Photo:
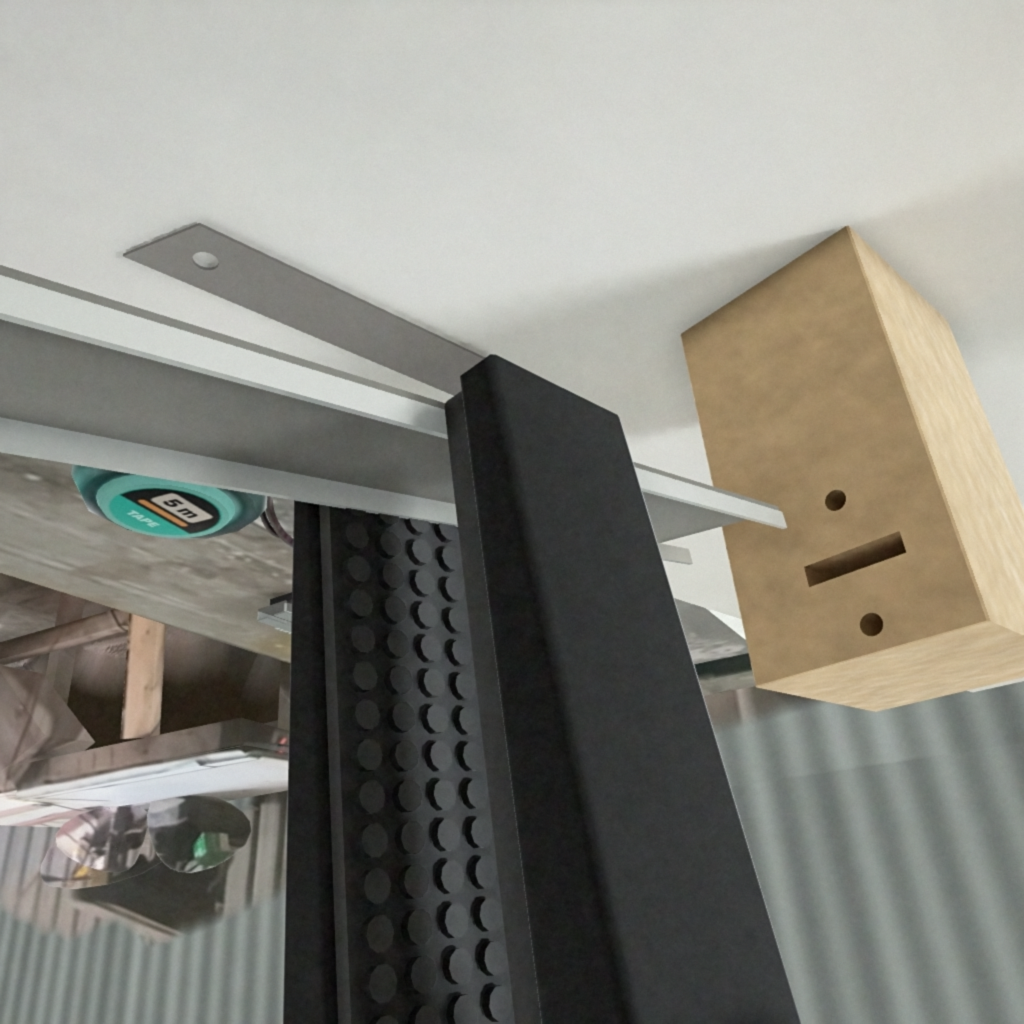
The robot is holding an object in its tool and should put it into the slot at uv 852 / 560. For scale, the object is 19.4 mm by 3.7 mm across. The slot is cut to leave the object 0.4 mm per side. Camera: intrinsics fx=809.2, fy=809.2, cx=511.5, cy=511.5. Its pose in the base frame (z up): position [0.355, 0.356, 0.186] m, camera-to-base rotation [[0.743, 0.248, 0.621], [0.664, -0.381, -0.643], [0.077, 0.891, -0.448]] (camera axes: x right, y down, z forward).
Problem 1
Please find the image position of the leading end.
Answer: [733, 537]

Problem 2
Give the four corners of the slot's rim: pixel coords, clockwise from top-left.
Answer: [803, 566], [899, 530], [906, 552], [809, 587]

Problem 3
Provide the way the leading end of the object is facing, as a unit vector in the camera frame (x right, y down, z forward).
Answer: [0.68, 0.13, 0.72]

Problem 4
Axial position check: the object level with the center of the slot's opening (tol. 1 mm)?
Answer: no

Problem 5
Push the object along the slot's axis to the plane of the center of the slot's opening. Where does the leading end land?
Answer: [824, 573]

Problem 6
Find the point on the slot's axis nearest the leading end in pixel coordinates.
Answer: [763, 520]

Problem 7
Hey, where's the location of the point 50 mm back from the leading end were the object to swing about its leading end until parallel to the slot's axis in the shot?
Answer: [525, 454]

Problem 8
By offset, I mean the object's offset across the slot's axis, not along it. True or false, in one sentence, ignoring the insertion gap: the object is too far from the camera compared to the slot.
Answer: True, it is too far from the camera.

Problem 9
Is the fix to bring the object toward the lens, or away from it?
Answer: Toward the lens, 4.2 mm.

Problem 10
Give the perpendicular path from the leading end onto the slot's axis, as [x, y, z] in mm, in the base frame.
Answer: [0.0, 6.2, -0.6]

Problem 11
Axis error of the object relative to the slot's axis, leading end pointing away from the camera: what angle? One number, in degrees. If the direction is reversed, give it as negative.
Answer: +9

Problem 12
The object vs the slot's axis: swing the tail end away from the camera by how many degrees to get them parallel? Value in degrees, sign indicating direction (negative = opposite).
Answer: +9

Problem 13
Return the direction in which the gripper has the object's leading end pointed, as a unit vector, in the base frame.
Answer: [0.99, -0.06, -0.15]

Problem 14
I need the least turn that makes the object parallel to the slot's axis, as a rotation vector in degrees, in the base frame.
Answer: [0, -9, 4]

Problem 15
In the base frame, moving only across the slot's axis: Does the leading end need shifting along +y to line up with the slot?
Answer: yes

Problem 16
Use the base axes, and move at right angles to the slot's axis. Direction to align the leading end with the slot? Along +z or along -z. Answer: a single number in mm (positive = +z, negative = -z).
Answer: -0.6

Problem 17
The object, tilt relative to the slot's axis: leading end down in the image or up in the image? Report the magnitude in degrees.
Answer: up, 4°

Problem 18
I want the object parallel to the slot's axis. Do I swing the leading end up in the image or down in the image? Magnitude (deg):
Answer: down, 4°
